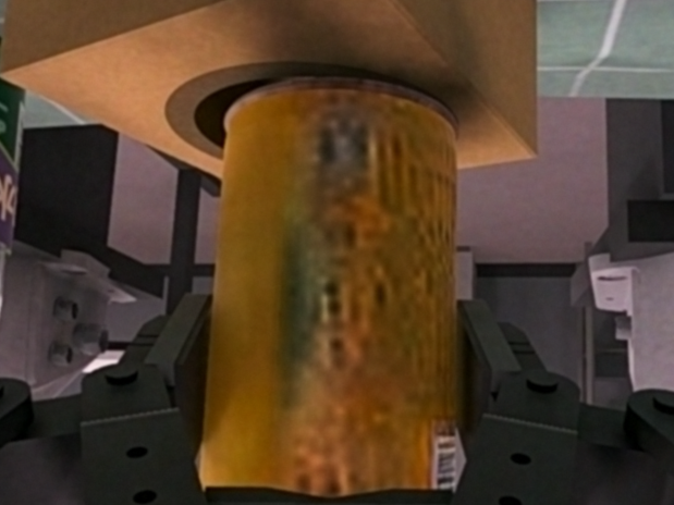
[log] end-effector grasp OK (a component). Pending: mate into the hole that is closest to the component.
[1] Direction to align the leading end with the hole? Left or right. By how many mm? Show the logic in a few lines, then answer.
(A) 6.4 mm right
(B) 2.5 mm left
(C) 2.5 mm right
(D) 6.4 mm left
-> Leading end at (342, 129), hole at (313, 131)
Gap along the axis ≈ 2.9 mm
Pushed straight in, it lands at (342, 116)
Its miss has a component of 28.5 px right
Scale that way ≈ 4.48 px/mm
Offset = 28.5 / 4.48 = 6.4 mm
=> D
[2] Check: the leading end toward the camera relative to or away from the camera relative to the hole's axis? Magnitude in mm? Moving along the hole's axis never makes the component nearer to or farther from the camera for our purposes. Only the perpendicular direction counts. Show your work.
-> Leading end at (342, 129), hole at (313, 131)
Gap along the axis ≈ 2.9 mm
Pushed straight in, it lands at (342, 116)
Its miss has a component of 16.5 px toward the camera
Scale that way ≈ 1.78 px/mm
Offset = 16.5 / 1.78 = 9.3 mm
=> 9.3 mm toward
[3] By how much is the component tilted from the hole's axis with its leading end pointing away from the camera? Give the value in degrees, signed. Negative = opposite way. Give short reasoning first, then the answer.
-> If it were straight, the component would be seen about 68° from end-on
It's seen about 68° from end-on
Its tail end leans 68 - 68 = 0°
=> 0
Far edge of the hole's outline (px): (313, 170)
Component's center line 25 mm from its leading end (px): (337, 241)
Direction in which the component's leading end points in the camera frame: [0.03, -0.98, 0.18]
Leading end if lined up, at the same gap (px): (312, 143)
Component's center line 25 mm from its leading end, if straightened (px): (337, 241)
